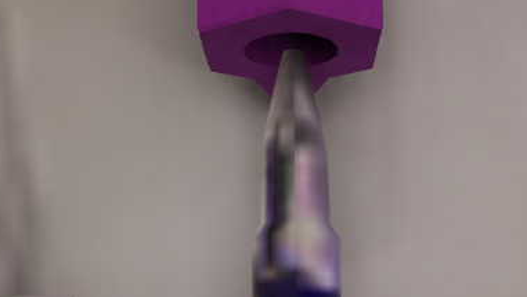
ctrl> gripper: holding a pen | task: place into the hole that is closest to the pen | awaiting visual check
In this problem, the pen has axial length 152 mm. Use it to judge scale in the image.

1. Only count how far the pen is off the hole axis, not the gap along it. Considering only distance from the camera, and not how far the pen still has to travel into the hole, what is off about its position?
It is too close to the camera
